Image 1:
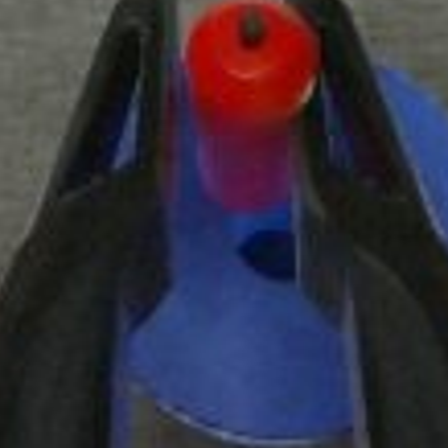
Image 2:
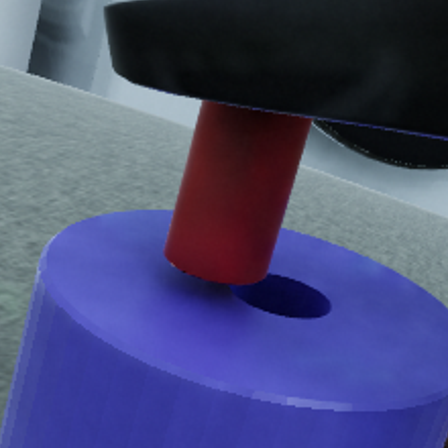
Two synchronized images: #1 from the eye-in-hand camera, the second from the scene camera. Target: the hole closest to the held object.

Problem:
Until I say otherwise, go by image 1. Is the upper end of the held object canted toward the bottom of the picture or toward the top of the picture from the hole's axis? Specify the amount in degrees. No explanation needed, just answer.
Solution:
0.3 degrees up
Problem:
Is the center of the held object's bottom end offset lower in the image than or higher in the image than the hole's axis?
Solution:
Higher
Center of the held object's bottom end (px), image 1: (248, 169)
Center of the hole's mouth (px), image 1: (285, 231)
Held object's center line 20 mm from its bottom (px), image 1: (249, 112)
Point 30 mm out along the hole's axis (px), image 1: (304, 160)
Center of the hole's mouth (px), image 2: (281, 294)
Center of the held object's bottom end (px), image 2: (215, 264)
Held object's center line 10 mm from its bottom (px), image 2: (240, 175)
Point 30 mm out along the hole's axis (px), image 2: (364, 30)
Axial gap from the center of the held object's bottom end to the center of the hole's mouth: 2.4 mm
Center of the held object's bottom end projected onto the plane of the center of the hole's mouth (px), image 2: (210, 284)
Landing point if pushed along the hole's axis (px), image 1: (248, 174)
